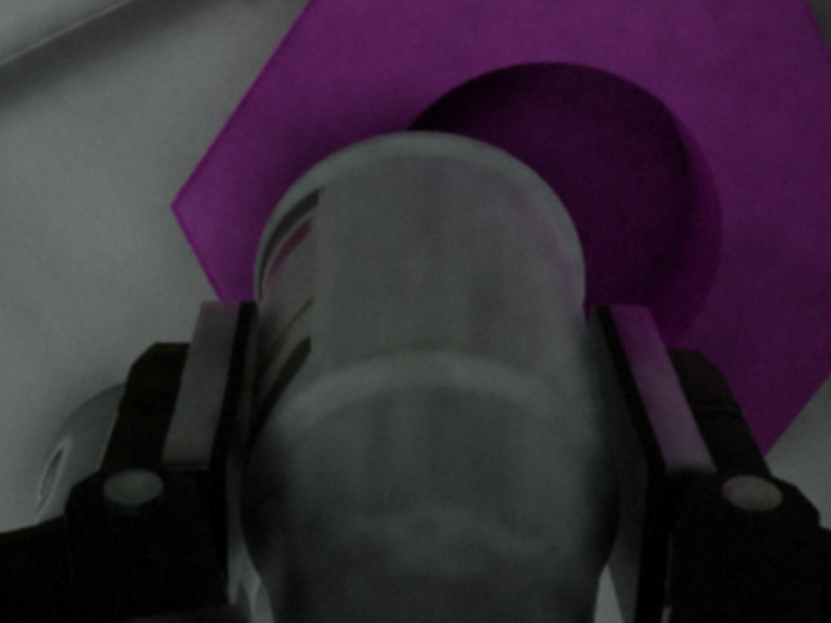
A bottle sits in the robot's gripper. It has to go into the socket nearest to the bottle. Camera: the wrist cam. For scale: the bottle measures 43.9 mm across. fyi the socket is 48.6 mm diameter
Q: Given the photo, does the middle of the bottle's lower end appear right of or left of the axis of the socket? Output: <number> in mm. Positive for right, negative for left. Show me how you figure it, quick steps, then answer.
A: Leading end at (418, 278), socket at (544, 236)
Gap along the axis ≈ 5.9 mm
Pushed straight in, it lands at (418, 265)
Its miss has a component of 129.9 px left
Scale that way ≈ 7.26 px/mm
Offset = 129.9 / 7.26 = 17.9 mm
Answer: -17.9
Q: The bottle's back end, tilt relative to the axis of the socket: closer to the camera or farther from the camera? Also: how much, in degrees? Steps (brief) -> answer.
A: If it were straight, the bottle would be seen about 18° from end-on
It's seen about 29° from end-on
Its back end leans 29 - 18 = 11° farther from the camera, so its leading end points closer to the camera
Answer: 11° farther
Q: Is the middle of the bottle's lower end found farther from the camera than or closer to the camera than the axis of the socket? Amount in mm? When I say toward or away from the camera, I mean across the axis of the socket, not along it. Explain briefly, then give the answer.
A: Leading end at (418, 278), socket at (544, 236)
Gap along the axis ≈ 5.9 mm
Pushed straight in, it lands at (418, 265)
Its miss has a component of 3.8 px farther from the camera
Scale that way ≈ 6.96 px/mm
Offset = 3.8 / 6.96 = 0.5 mm
Answer: 0.5 mm farther
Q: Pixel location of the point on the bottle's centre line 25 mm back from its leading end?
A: (423, 379)
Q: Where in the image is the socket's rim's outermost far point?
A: (576, 399)
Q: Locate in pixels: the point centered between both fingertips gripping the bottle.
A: (422, 373)
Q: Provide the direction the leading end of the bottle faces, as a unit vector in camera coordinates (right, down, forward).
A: [0.00, -0.39, 0.92]
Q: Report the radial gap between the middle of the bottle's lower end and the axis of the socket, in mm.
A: 17.9
